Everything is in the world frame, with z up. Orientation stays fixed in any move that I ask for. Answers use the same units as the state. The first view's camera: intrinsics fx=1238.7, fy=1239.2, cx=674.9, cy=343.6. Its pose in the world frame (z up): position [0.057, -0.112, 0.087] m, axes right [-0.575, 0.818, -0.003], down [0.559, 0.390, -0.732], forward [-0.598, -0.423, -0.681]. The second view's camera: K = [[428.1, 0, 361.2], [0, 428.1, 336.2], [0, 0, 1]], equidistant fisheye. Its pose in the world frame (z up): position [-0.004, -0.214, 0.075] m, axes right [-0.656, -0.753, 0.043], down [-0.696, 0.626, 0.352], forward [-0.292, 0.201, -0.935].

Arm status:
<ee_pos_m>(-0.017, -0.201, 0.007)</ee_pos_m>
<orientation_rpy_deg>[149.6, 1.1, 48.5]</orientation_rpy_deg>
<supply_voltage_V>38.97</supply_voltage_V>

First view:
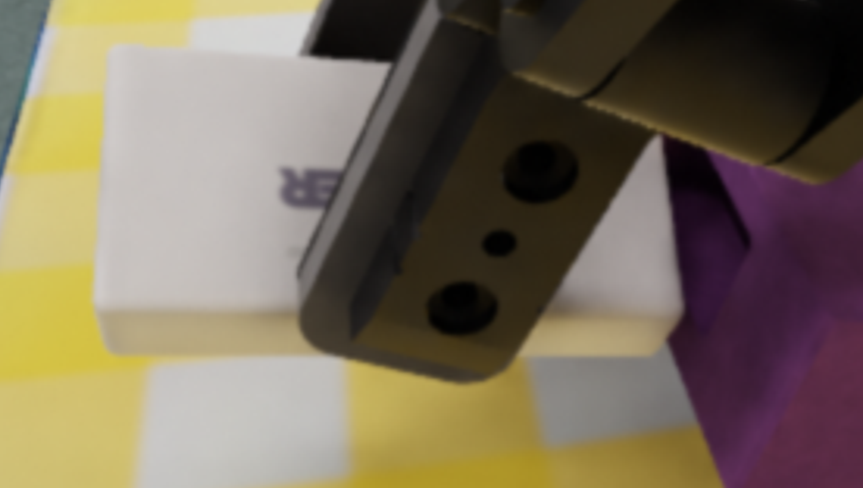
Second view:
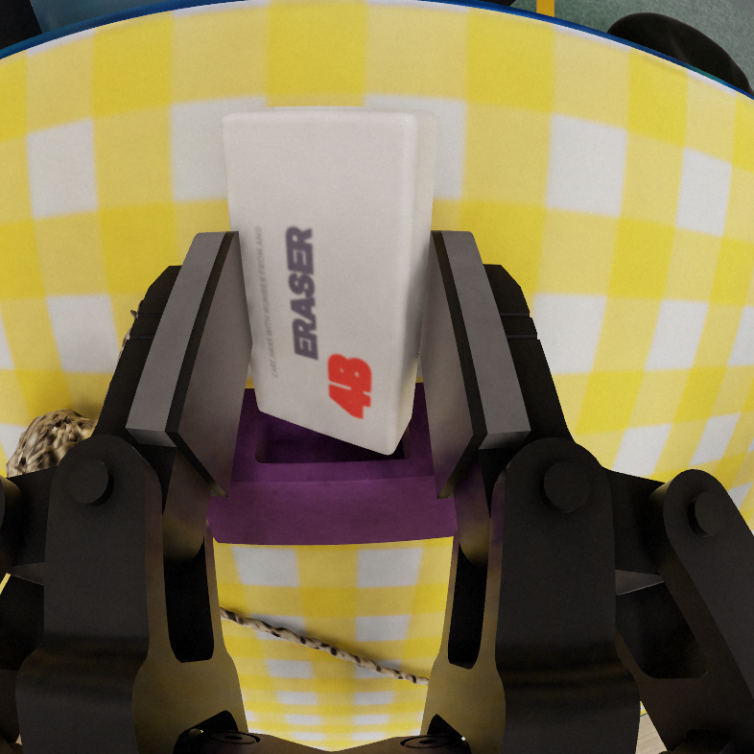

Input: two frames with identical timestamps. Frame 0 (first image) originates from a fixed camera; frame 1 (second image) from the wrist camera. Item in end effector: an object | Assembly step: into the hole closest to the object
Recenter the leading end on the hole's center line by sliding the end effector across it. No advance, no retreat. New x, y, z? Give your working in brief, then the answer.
Now at (-0.017, -0.201, 0.007)
Move by (0.000, 0.001, 0.002)
x: -0.017 + 0.000 = -0.017
y: -0.201 + 0.001 = -0.200
z: 0.007 + 0.002 = 0.009
Answer: (-0.017, -0.200, 0.009)
